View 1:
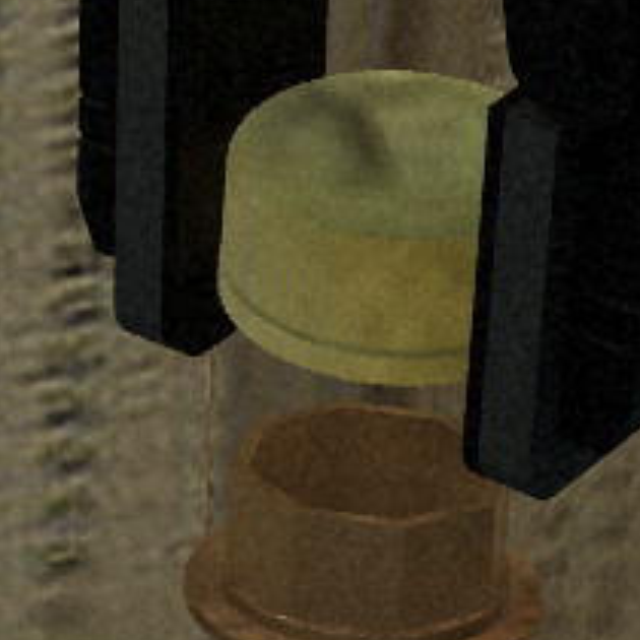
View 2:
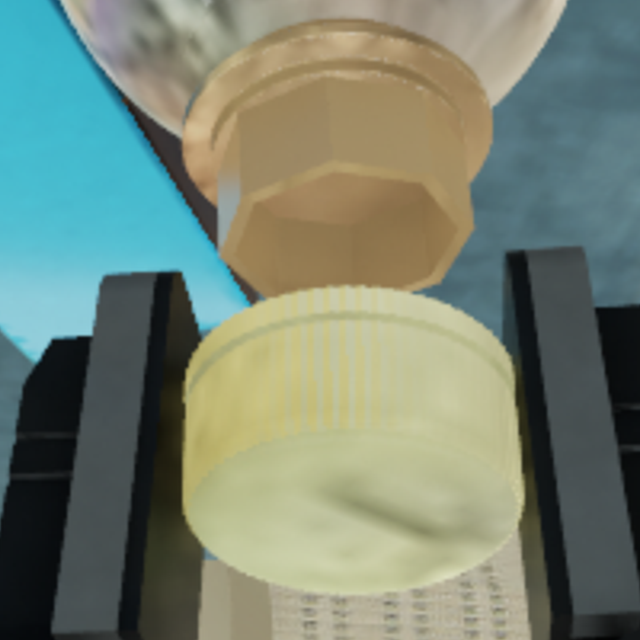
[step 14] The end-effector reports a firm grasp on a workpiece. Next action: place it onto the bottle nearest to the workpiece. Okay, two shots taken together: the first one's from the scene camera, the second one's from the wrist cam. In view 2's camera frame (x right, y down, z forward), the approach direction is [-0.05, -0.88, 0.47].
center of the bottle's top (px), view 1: [372, 462]
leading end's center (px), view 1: [394, 292]
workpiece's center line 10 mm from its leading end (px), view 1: [401, 192]
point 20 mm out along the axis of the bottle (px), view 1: [388, 253]
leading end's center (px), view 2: [350, 390]
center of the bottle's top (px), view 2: [345, 242]
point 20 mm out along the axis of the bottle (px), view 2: [358, 422]
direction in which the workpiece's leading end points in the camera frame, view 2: [0.01, -0.83, 0.56]
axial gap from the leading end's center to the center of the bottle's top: 16.3 mm
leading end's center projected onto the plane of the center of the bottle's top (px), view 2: [340, 246]
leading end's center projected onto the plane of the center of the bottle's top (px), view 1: [381, 462]

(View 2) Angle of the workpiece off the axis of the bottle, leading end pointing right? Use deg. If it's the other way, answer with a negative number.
3

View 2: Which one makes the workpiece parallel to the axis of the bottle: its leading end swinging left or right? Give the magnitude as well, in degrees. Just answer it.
3° left

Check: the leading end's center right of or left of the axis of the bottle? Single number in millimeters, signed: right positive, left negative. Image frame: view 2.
-0.6

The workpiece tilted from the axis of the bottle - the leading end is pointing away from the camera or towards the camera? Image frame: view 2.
away

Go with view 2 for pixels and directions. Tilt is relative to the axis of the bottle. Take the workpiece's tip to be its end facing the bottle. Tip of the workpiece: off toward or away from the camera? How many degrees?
Away, 6°

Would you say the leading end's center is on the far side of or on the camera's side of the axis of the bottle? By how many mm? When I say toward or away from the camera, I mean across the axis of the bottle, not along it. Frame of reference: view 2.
0.5 mm to the far side
